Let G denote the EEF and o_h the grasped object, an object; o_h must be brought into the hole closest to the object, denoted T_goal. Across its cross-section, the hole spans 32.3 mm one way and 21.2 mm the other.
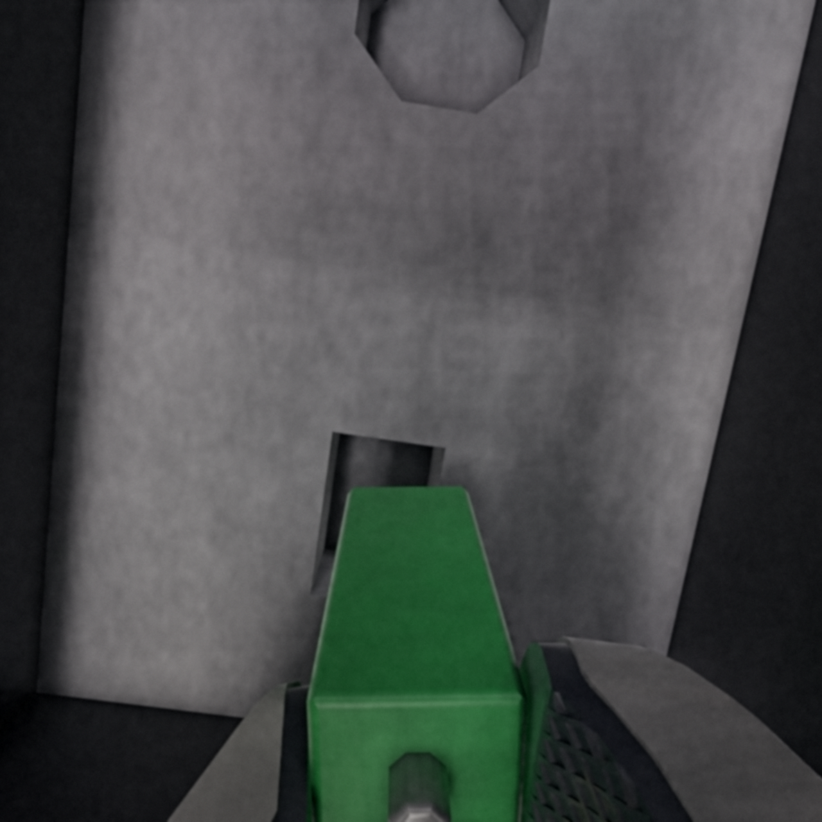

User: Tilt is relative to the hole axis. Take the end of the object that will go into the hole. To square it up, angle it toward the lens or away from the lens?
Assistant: Away from the lens
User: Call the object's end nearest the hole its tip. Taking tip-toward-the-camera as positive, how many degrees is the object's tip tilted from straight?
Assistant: 5 degrees
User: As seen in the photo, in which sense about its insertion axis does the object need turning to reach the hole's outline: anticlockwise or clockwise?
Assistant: clockwise
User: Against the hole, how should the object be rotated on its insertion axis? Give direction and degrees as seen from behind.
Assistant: Clockwise 9°
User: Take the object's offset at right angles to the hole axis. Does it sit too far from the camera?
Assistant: Yes.
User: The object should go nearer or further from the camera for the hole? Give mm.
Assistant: Nearer, 3 mm.
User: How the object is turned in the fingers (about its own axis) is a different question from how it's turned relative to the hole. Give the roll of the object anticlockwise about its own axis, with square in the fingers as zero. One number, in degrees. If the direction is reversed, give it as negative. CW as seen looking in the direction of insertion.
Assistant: 0
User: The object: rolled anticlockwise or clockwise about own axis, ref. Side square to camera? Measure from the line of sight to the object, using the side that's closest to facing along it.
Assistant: clockwise
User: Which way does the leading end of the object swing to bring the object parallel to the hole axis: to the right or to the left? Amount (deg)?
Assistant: 0°
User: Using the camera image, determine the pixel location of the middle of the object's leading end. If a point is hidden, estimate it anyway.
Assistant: x=408, y=570
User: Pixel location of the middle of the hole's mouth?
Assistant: x=376, y=522
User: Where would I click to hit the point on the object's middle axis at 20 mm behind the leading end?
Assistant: x=410, y=642
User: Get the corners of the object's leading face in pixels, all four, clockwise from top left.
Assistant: x=348, y=484, x=467, y=483, x=464, y=649, x=352, y=650
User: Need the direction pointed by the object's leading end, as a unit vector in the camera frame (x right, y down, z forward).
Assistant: [-0.02, -0.25, 0.97]
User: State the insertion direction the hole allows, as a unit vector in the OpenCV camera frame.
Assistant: [-0.02, -0.16, 0.99]
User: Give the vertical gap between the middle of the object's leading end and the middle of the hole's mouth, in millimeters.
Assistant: 16
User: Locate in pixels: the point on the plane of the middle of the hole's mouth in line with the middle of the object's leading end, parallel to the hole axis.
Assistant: x=406, y=536
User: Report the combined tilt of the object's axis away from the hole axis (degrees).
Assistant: 5
